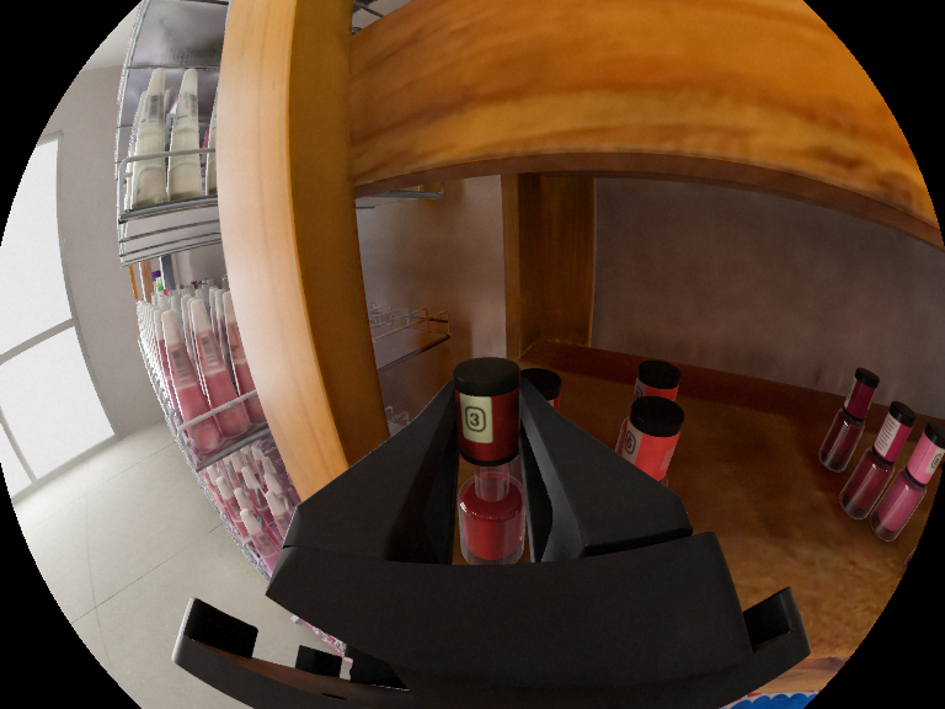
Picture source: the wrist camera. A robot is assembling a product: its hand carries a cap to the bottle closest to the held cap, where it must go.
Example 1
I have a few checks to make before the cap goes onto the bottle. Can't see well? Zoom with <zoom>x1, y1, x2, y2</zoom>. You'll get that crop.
<zoom>390, 310, 580, 500</zoom>
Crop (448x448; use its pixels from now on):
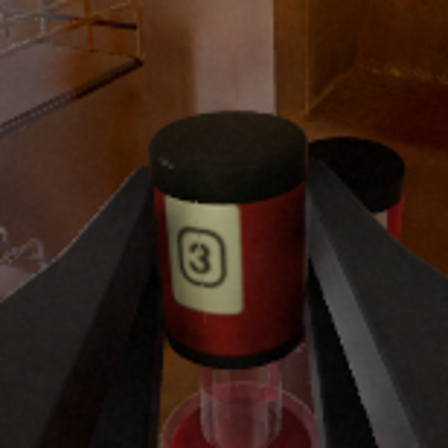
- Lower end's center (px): (235, 327)
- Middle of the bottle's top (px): (240, 376)
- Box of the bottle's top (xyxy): [199, 349, 281, 404]
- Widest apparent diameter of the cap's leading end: 140 px
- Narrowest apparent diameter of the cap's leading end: 79 px
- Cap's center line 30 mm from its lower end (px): (227, 146)
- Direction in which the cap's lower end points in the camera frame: [0.06, 0.95, 0.31]
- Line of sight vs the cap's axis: 55 degrees
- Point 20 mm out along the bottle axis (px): (238, 274)
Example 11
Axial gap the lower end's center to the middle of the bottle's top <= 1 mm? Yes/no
No
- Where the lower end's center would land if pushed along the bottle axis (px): (236, 369)
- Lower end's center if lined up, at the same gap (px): (239, 334)
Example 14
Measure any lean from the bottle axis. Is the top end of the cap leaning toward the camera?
No
